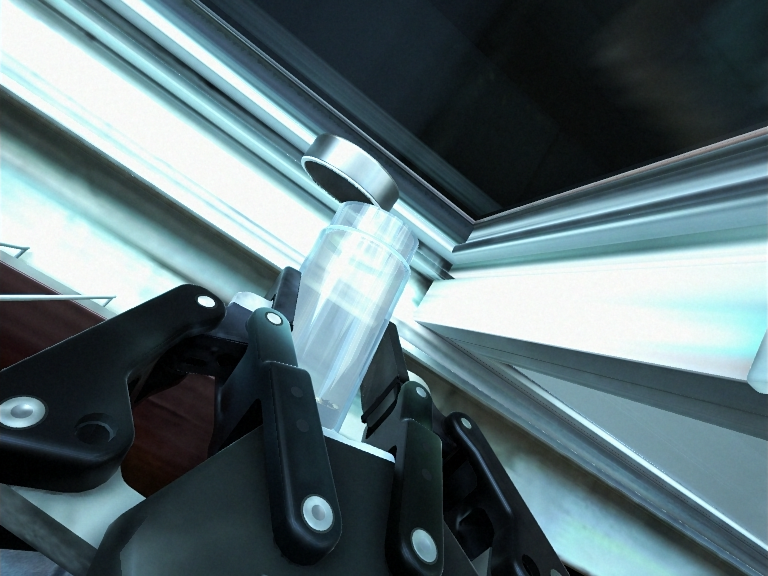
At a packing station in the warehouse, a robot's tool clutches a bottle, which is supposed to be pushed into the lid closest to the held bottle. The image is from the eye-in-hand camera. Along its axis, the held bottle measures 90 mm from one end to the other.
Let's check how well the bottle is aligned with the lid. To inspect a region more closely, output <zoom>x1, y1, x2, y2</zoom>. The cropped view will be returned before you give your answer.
<zoom>220, 90, 570, 440</zoom>
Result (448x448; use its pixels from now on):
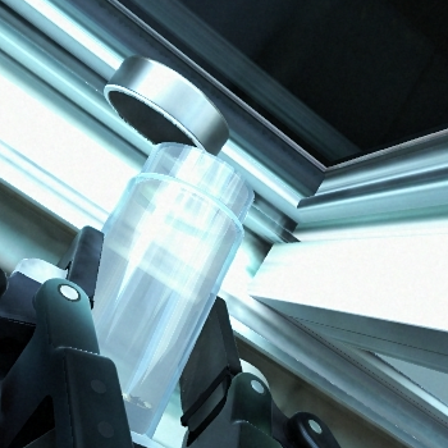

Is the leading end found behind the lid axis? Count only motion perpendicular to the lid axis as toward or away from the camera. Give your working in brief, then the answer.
Leading end at [202, 176], lid at [156, 130]
Gap along the axis ≈ 5.3 mm
Pushed straight in, it lands at [211, 164]
Its miss has a component of 3.9 px toward the viewer
Scale that way ≈ 0.73 px/mm
Offset = 3.9 / 0.73 = 5.3 mm
Answer: No

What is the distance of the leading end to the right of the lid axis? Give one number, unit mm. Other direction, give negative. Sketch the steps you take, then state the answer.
Leading end at [202, 176], lid at [156, 130]
Gap along the axis ≈ 5.3 mm
Pushed straight in, it lands at [211, 164]
Its miss has a component of 64.0 px to the right
Scale that way ≈ 2.93 px/mm
Offset = 64.0 / 2.93 = 21.8 mm
Answer: 21.8

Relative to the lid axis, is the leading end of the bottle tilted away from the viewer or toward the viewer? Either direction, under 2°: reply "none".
Away

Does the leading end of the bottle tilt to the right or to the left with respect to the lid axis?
Left

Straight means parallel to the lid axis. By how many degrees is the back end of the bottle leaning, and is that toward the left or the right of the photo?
7°, toward the right.
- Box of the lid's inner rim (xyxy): [107, 89, 205, 165]
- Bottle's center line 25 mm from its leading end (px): [171, 239]
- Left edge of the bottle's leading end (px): [152, 148]
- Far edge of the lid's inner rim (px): [152, 142]
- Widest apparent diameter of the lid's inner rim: 120 px
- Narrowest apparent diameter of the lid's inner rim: 29 px
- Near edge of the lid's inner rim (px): [162, 114]
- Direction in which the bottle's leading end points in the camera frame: [0.41, -0.87, 0.27]
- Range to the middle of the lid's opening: 18.3 cm
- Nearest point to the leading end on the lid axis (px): [148, 142]
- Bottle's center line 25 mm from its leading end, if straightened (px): [162, 236]
